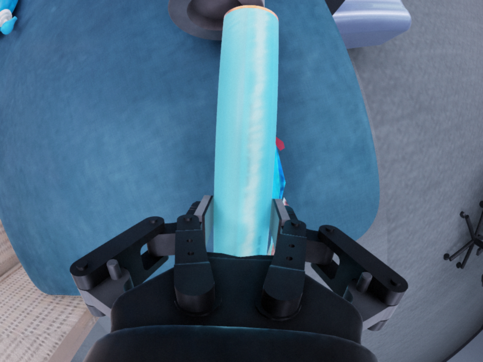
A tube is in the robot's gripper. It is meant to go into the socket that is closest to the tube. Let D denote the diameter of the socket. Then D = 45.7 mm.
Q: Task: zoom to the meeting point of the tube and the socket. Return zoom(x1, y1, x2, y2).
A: zoom(160, 0, 410, 250)
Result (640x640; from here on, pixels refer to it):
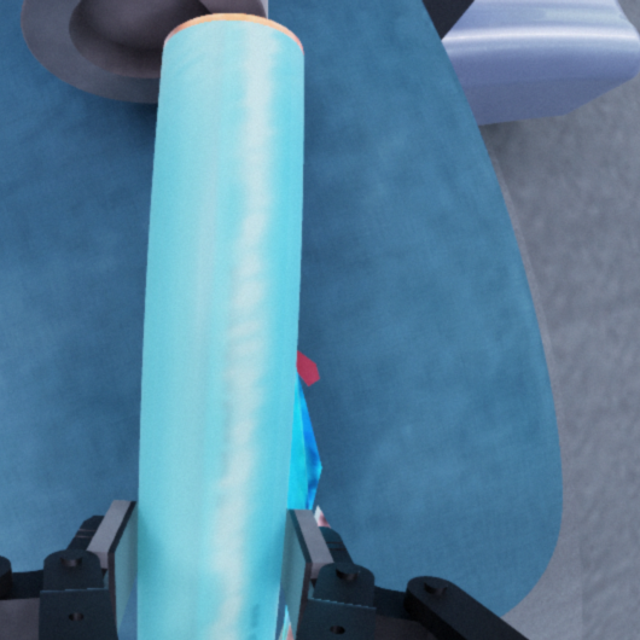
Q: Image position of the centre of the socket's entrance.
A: (142, 33)
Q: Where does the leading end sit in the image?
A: (233, 50)
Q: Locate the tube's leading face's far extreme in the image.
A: (224, 81)
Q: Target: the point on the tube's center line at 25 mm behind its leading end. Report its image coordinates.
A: (230, 118)
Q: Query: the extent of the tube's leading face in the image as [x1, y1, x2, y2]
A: [164, 11, 303, 82]
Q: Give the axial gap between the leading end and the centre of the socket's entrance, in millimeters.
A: 6.8
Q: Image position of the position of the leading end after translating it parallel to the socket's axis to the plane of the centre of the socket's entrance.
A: (234, 36)
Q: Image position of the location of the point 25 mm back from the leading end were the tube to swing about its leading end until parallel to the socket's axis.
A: (230, 109)
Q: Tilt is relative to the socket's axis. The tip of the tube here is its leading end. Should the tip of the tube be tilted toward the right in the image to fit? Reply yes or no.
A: yes
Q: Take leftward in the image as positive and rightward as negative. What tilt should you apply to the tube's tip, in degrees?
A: -2°
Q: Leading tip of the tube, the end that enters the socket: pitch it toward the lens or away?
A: Away
